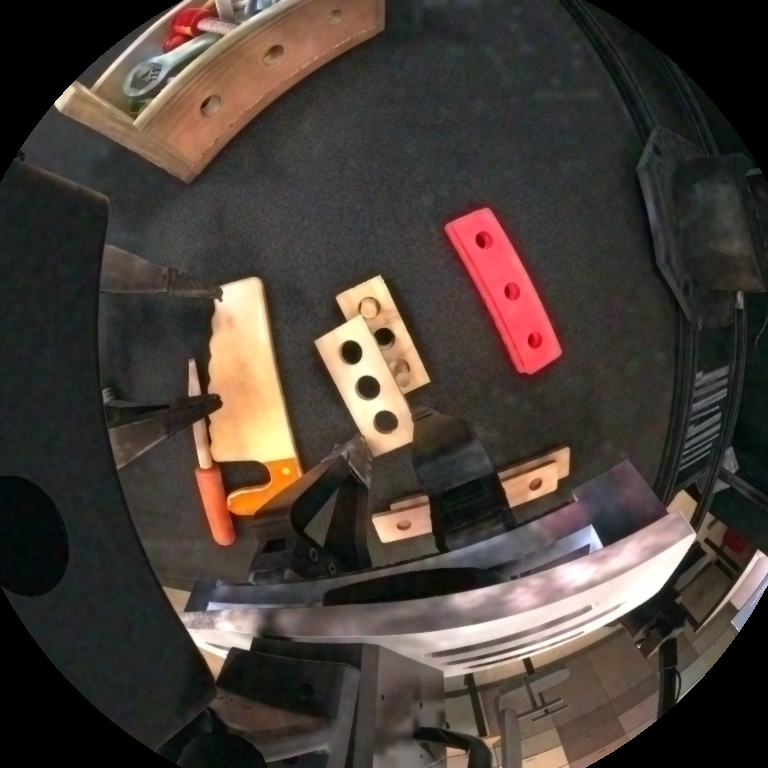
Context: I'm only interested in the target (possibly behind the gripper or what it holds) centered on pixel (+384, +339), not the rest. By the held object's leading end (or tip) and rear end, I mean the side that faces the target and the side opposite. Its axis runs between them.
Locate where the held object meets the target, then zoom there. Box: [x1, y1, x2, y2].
[230, 250, 530, 550]
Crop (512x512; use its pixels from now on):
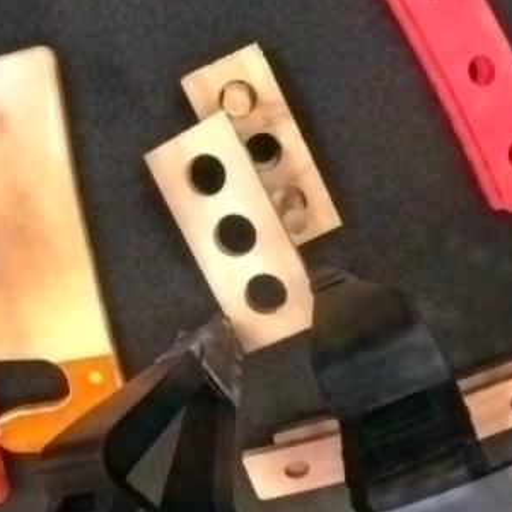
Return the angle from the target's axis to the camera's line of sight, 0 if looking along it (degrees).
6°
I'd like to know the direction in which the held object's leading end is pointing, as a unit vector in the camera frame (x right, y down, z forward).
[0.18, -0.19, 0.97]
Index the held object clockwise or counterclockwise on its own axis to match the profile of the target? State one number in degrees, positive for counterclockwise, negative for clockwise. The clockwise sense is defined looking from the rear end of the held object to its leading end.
-2
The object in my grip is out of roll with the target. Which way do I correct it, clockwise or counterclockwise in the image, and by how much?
Clockwise, by 2°.
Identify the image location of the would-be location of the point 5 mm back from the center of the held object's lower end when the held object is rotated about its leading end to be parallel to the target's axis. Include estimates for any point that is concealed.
[238, 238]
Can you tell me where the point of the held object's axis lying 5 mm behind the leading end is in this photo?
[234, 237]
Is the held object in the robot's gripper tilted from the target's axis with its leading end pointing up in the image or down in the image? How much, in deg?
down, 3°
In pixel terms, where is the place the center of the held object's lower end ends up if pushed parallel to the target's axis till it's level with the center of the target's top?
[239, 217]
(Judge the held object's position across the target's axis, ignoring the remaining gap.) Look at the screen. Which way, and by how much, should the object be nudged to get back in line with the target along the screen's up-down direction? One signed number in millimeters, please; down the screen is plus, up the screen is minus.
-22.4 mm
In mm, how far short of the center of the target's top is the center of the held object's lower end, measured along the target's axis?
Can't tell exactly when looking along the axis: about 6 to 24 mm. A look from the side would help.
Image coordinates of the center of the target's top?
[262, 153]
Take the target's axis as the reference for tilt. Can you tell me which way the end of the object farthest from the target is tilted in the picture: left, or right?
Left
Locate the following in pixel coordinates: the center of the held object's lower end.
[238, 233]
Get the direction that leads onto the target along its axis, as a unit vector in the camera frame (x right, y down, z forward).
[-0.03, -0.24, 0.97]
